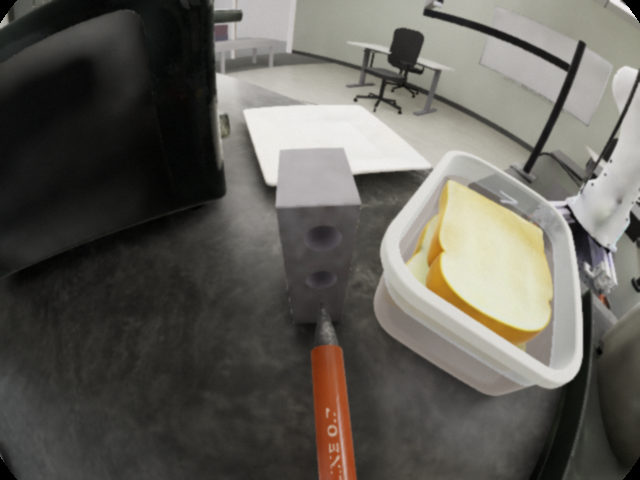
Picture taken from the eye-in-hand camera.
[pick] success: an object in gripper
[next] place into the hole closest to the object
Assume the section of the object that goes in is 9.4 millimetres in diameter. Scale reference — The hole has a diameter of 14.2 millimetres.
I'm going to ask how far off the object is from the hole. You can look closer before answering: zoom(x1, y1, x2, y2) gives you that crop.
zoom(240, 210, 390, 360)
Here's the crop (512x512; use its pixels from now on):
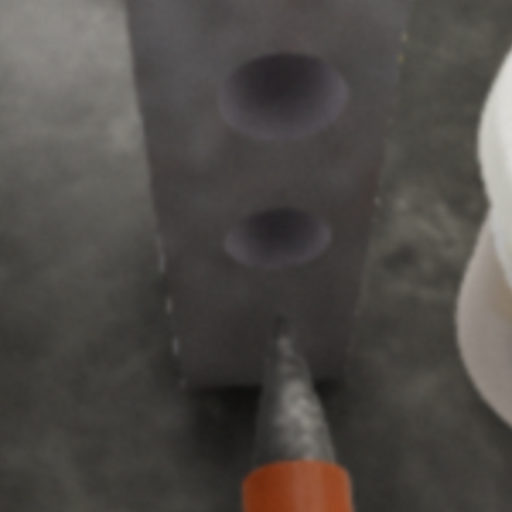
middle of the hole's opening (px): (278, 240)
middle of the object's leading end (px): (281, 316)
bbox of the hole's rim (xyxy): [224, 209, 331, 268]
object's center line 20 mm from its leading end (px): (293, 461)
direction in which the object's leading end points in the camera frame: [-0.07, -0.70, 0.71]
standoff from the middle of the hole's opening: 0.0115 m
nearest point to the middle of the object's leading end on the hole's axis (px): (285, 315)
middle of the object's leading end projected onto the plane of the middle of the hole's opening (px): (273, 241)
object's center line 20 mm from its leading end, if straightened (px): (296, 464)

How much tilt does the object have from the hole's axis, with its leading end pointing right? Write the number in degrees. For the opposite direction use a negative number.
1

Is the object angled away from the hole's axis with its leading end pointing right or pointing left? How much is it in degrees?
right, 1°

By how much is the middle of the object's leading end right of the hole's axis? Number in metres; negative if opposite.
-0.0006

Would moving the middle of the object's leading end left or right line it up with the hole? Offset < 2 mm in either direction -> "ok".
ok

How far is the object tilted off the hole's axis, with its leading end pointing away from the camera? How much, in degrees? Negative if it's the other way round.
4

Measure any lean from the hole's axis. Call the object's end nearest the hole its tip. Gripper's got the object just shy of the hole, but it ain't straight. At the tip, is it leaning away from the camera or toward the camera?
Away
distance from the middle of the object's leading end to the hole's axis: 0.0006 m
